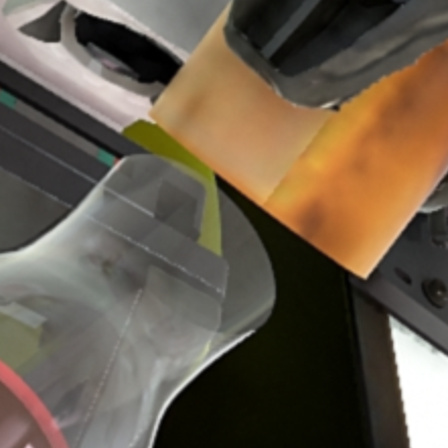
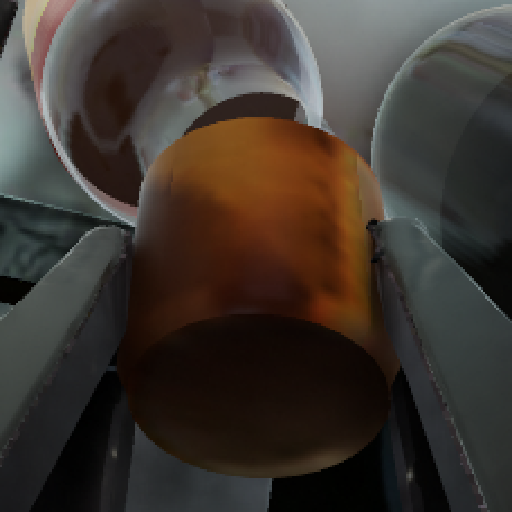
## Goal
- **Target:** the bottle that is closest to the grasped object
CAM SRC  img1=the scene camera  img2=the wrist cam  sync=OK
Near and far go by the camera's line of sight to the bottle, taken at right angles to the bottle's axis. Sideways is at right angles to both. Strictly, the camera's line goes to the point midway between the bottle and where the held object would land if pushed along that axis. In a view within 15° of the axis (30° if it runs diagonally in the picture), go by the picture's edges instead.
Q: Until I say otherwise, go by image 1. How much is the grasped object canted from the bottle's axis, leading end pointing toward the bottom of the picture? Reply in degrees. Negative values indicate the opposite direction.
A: +12
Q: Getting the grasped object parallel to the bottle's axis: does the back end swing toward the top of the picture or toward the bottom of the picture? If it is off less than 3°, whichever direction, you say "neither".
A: down
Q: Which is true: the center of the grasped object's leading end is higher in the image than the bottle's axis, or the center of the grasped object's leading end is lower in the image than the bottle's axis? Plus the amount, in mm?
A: 1 mm lower
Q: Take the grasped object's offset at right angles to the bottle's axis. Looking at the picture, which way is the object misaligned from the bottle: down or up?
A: Down
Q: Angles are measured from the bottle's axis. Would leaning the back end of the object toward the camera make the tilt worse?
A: No
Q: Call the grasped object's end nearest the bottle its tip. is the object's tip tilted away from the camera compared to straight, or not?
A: no
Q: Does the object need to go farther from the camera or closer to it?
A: Closer to the camera, by 2 mm.
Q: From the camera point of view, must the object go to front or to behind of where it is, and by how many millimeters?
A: To front, 2 mm
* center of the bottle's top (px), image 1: (193, 242)
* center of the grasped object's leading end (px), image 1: (258, 196)
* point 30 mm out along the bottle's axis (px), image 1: (366, 92)
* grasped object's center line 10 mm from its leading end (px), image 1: (309, 129)
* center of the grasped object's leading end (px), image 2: (260, 210)
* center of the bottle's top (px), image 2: (257, 183)
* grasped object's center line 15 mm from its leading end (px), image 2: (259, 301)
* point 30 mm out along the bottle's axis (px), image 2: (322, 262)
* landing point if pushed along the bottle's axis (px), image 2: (242, 187)
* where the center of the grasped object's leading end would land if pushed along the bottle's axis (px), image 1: (206, 242)
